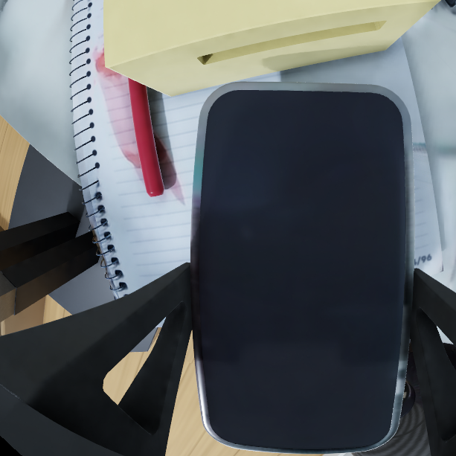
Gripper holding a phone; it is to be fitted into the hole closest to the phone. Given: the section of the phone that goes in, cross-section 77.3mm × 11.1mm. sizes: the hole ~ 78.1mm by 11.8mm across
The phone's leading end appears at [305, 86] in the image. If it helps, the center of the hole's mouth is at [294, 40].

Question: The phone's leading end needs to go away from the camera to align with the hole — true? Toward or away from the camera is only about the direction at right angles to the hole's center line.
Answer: Yes
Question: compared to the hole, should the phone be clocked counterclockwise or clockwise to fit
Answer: clockwise
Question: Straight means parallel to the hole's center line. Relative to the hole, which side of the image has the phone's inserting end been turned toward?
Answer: Right
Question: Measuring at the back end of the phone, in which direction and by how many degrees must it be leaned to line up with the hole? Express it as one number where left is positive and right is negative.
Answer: -14°
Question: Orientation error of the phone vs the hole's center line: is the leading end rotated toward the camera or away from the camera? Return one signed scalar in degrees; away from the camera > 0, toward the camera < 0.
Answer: 13
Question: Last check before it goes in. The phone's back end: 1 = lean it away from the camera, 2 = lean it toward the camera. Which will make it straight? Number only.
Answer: 1
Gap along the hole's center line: 20.4 mm
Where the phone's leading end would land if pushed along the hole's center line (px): [293, 36]
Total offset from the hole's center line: 4.6 mm
